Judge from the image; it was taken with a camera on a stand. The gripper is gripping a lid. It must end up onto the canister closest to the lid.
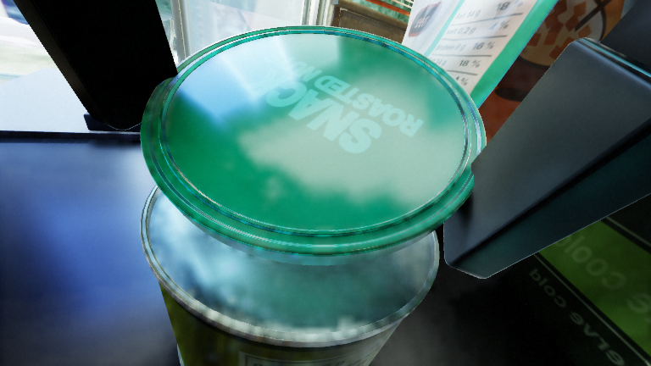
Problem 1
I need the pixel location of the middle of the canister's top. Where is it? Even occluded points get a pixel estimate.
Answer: (306, 193)

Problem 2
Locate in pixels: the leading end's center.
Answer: (320, 112)

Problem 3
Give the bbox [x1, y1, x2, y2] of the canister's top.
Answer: [140, 139, 439, 340]

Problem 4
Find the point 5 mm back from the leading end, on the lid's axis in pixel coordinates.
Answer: (320, 97)

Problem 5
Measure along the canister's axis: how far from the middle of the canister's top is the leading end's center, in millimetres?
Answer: 24.9 mm

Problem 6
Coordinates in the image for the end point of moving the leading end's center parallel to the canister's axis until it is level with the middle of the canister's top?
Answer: (306, 182)

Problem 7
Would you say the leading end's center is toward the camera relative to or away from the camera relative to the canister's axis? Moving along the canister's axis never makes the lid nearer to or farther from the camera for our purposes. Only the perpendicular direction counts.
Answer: Away

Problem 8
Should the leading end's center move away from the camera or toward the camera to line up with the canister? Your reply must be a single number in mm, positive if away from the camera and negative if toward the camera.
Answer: -6.4

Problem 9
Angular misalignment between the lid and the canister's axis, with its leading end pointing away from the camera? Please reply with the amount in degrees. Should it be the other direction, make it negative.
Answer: +24

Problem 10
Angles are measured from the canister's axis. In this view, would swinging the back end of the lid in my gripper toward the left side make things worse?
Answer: Yes
